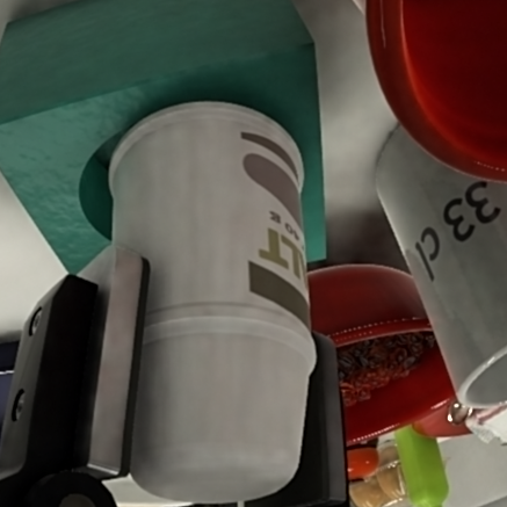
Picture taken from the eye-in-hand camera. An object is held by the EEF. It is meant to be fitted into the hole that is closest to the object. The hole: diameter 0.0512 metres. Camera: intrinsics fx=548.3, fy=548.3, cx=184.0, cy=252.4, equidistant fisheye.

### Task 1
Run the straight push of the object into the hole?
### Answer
No. Swing the object's back end 6° to the right, pivoting on its leading end. Shift the object 0.68 cm to the left and 0.88 cm further from the camera. Then push it straight in.

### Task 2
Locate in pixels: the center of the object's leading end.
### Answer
(206, 177)

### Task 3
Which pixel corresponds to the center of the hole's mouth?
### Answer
(180, 193)

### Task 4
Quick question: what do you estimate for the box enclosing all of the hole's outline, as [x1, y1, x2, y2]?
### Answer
[79, 113, 279, 255]

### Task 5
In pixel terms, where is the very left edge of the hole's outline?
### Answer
(81, 209)

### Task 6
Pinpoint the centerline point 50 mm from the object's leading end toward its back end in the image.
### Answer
(211, 373)

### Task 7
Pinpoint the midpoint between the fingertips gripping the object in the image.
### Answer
(207, 305)

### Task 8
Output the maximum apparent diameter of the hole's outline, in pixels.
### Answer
202 px

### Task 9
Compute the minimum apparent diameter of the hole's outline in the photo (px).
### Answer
140 px

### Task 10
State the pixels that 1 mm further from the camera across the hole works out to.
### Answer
2.7

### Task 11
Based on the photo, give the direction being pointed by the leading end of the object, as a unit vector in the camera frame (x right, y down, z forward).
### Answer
[0.00, -0.80, 0.60]

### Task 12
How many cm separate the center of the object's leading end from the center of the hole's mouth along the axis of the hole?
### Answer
0.43 cm

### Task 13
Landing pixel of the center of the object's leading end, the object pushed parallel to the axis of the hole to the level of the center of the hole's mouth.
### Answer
(203, 165)
